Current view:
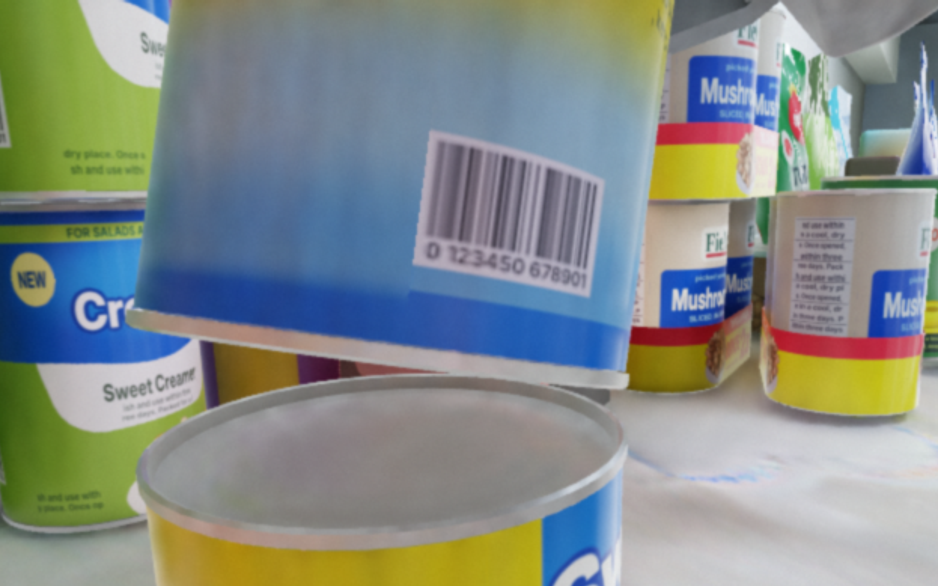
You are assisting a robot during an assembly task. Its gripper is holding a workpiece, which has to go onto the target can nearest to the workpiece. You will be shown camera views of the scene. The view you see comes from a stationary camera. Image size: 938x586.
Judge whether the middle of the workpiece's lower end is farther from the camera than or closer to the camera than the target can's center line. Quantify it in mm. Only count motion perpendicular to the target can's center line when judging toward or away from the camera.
0.0 mm
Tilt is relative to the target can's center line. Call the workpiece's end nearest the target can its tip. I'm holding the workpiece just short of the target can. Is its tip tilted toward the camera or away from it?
Toward the camera.
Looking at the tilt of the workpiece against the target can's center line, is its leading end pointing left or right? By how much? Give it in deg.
Left, 10°
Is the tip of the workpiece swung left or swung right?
It's swung left.
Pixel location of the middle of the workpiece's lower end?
[390, 357]
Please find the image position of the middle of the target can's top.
[393, 428]
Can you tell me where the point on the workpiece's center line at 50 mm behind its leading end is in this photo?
[431, 42]
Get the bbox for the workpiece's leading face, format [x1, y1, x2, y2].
[125, 325, 627, 389]
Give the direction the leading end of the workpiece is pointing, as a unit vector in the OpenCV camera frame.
[-0.13, 0.99, 0.01]
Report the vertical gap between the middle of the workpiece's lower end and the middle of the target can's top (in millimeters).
11.9 mm
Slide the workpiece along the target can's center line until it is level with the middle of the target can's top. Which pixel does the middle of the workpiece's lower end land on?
[394, 428]
